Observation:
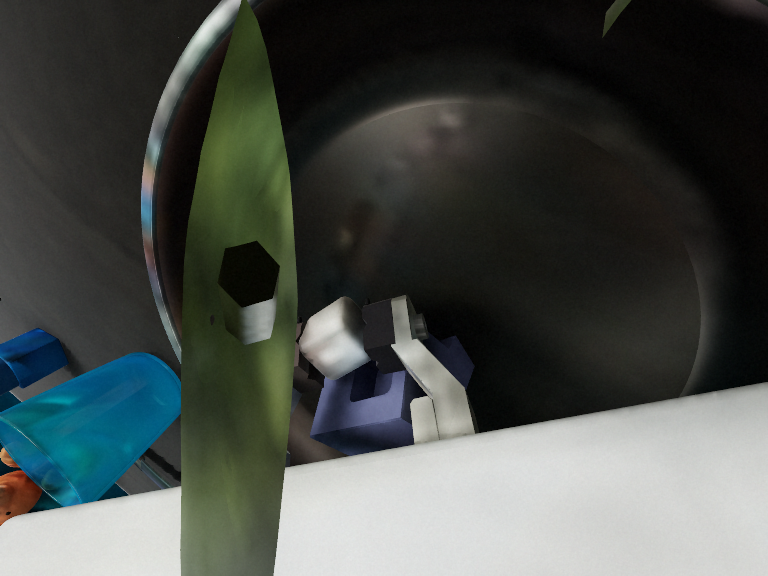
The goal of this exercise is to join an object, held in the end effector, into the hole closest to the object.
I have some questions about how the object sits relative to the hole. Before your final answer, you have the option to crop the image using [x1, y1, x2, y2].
[280, 290, 420, 430]
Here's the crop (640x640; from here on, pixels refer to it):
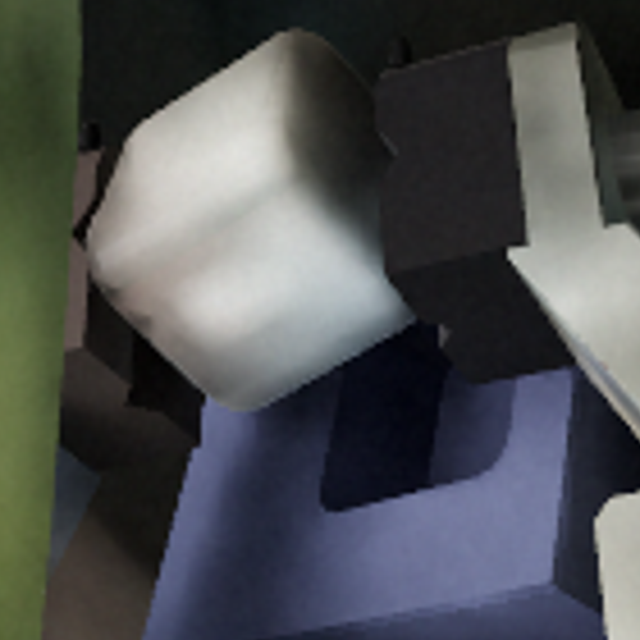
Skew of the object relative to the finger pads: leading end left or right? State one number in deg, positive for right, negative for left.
19
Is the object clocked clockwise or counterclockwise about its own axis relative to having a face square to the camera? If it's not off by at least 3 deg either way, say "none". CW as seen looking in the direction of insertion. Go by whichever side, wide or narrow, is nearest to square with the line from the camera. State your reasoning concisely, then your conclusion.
Across its leading end, its midline runs from [259, 355] to [449, 246]
Square to the camera, that would run from [263, 390] to [439, 215]
So it's rolled about 31° clockwise
Answer: Clockwise
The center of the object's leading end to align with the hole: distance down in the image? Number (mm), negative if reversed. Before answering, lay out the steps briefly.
Leading end at [352, 302], hole at [425, 376]
Gap along the axis ≈ 9.0 mm
Pushed straight in, it lands at [435, 357]
Its miss has a component of 21.1 px up in the image
Scale that way ≈ 13.56 px/mm
Offset = 21.1 / 13.56 = 1.6 mm
Answer: 1.6
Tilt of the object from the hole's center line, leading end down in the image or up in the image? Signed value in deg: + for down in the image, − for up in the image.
11
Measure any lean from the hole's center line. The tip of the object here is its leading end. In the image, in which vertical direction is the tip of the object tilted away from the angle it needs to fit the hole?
Down
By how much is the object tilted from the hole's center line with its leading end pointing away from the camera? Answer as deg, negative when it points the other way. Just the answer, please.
-7
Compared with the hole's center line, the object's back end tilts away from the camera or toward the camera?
Away
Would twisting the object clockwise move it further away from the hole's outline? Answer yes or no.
No
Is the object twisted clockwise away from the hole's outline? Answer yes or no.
No
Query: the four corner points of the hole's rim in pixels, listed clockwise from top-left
[359, 298], [536, 235], [504, 470], [313, 519]
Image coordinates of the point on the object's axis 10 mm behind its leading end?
[263, 210]
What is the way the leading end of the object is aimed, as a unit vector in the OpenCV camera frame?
[0.60, 0.71, 0.36]
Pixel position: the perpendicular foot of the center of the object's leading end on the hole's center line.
[341, 321]
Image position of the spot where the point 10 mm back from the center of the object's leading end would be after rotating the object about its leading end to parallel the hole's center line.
[252, 235]
